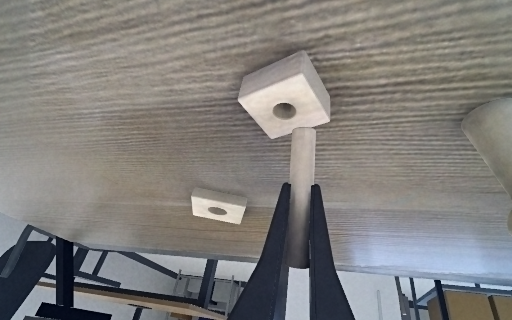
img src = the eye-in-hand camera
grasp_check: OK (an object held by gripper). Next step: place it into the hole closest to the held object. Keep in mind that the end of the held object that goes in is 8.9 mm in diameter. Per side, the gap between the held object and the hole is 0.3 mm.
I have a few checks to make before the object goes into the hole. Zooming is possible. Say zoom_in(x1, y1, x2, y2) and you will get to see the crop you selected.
zoom_in(240, 70, 410, 240)
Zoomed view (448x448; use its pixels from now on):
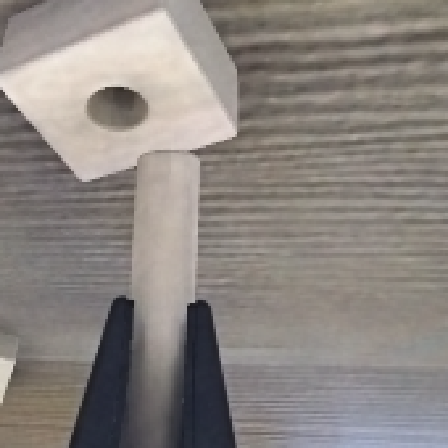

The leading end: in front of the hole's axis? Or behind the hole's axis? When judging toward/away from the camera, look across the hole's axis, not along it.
In front

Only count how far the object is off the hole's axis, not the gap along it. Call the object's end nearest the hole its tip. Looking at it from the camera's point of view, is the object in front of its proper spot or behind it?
front
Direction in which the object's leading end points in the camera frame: [0.06, -0.99, 0.15]

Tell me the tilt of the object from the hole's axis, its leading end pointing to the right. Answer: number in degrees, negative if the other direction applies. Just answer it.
-3
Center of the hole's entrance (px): (116, 111)

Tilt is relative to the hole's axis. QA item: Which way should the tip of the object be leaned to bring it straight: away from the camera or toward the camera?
The tip should be leaned 25° away from the camera.
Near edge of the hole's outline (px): (117, 88)
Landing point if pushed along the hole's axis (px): (172, 89)
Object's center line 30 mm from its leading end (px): (160, 370)
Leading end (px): (168, 157)
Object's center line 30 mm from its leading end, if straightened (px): (156, 347)
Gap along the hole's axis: 13.7 mm
